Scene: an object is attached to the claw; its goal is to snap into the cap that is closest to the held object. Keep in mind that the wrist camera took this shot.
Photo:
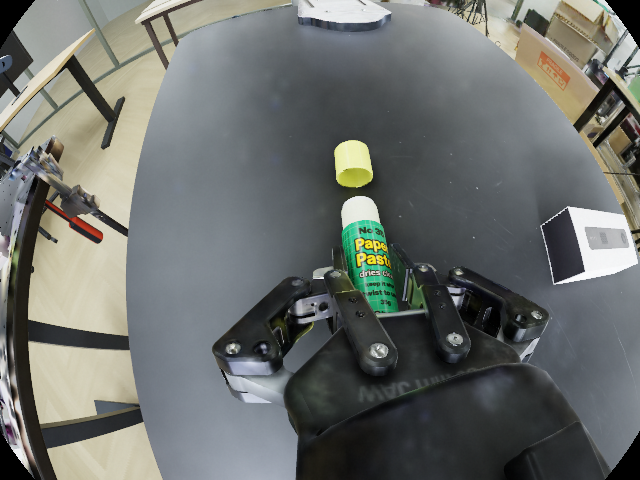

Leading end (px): (358, 206)
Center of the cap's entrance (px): (354, 177)
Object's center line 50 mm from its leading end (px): (367, 264)
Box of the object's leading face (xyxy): [342, 195, 374, 217]
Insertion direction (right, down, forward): [-0.04, -0.93, 0.36]
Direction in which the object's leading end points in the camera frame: [-0.03, -0.82, 0.56]
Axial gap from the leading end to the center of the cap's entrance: 29 mm
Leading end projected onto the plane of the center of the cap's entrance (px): (354, 175)
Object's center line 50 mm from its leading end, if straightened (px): (365, 271)
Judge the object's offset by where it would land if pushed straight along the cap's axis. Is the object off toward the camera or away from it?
toward
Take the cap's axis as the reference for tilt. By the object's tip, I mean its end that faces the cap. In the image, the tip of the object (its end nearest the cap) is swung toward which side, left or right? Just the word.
left
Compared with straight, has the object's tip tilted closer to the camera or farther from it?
Farther from the camera.
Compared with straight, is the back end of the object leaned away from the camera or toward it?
Toward the camera
